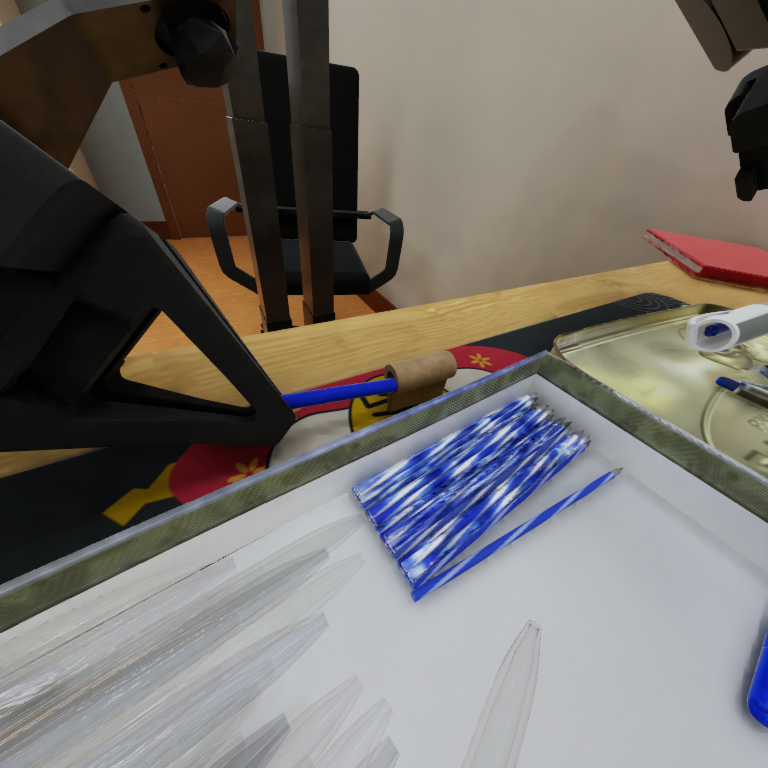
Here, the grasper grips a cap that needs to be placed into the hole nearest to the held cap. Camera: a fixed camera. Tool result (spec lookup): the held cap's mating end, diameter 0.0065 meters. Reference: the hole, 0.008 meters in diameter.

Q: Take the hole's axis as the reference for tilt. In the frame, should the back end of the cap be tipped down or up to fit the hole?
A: down
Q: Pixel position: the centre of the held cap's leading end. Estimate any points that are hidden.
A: (394, 384)
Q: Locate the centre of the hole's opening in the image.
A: (391, 379)
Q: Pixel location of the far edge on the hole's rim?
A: (387, 380)
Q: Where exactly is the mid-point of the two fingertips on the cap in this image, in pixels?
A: (285, 427)
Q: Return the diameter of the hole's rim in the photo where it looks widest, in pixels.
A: 16 px
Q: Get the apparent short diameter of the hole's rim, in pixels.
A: 7 px
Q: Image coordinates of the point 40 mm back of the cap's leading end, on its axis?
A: (311, 398)
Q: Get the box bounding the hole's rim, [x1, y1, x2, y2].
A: [387, 371, 395, 387]
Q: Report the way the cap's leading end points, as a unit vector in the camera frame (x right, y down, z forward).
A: [0.90, -0.14, 0.42]
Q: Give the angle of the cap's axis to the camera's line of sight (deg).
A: 63 degrees
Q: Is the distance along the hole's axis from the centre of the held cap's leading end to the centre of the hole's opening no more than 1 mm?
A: Yes
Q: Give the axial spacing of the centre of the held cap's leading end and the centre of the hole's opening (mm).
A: 0.5 mm
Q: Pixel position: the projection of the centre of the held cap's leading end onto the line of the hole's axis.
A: (390, 379)
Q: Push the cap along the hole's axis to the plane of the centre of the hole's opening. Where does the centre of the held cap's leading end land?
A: (394, 384)
